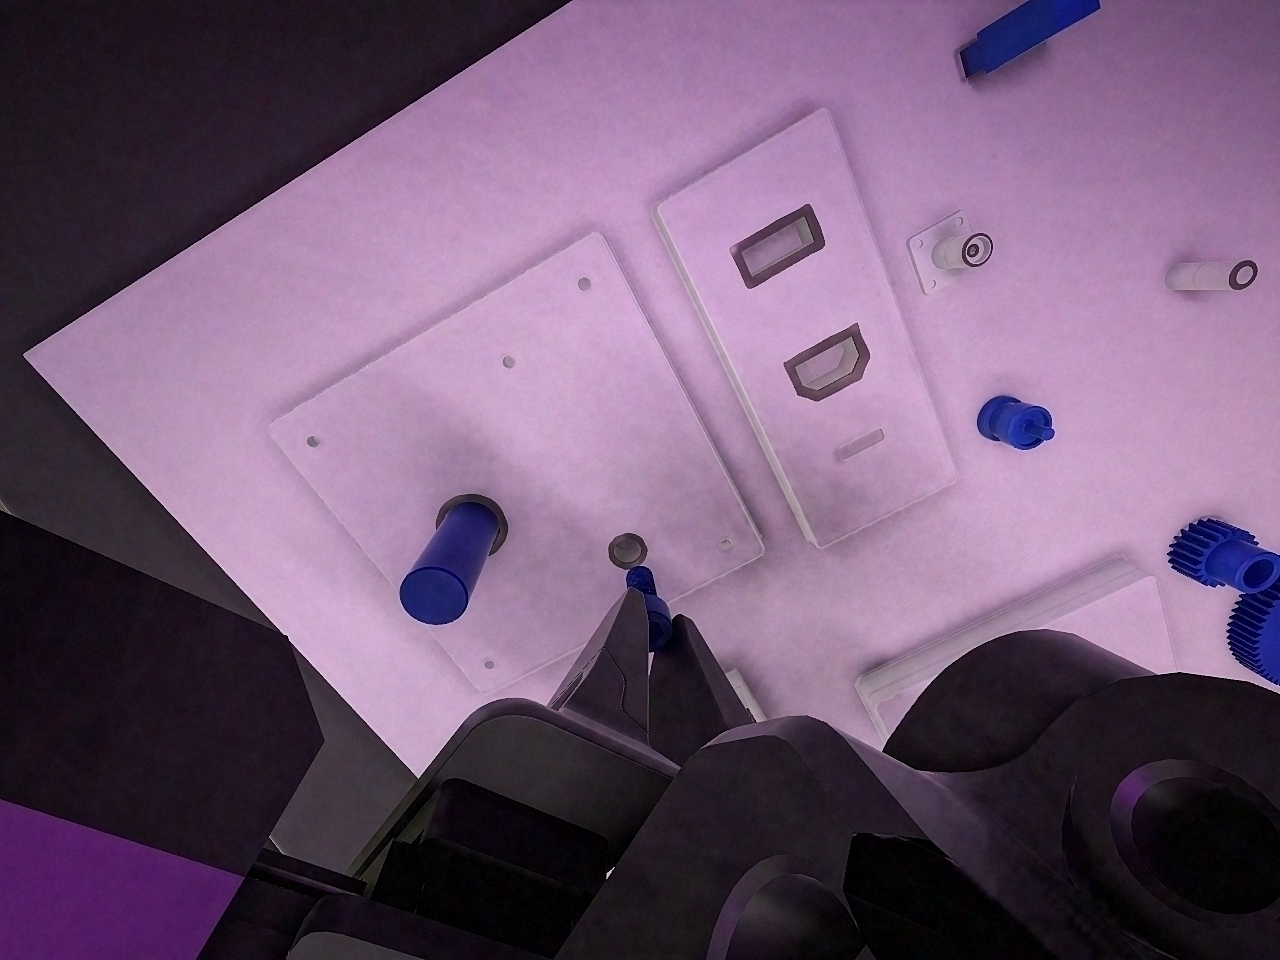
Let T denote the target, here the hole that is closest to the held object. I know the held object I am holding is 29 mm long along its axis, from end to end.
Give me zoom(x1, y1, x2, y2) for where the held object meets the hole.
zoom(580, 530, 680, 630)
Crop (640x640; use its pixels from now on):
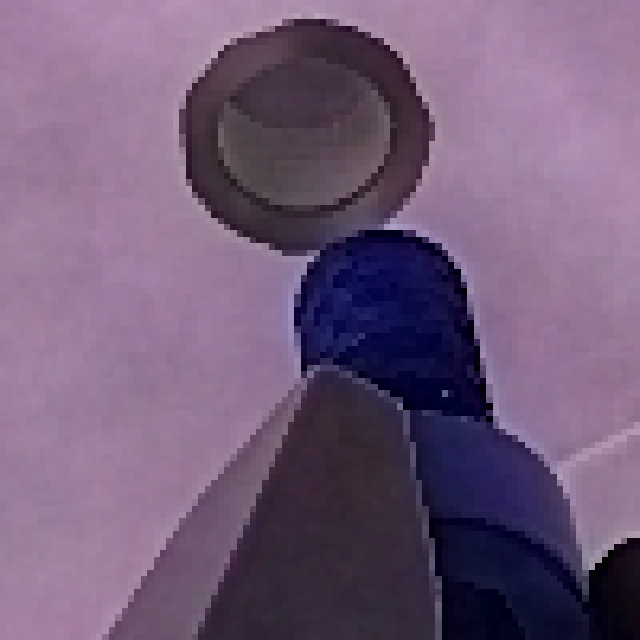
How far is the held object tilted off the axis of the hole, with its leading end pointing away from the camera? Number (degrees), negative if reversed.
0.0
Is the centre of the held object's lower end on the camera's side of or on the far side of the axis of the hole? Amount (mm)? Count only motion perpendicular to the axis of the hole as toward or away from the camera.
2.9 mm to the far side
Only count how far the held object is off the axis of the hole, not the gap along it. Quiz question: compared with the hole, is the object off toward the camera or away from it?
Away from it
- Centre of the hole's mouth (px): (305, 138)
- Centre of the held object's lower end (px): (379, 299)
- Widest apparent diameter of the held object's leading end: 175 px
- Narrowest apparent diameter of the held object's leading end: 155 px
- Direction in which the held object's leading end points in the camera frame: [-0.07, -0.33, 0.94]
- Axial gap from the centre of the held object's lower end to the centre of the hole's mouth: 11.9 mm
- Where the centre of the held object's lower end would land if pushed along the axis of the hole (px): (364, 183)
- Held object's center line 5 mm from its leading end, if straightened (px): (387, 353)
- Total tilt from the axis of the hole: 0.2 degrees
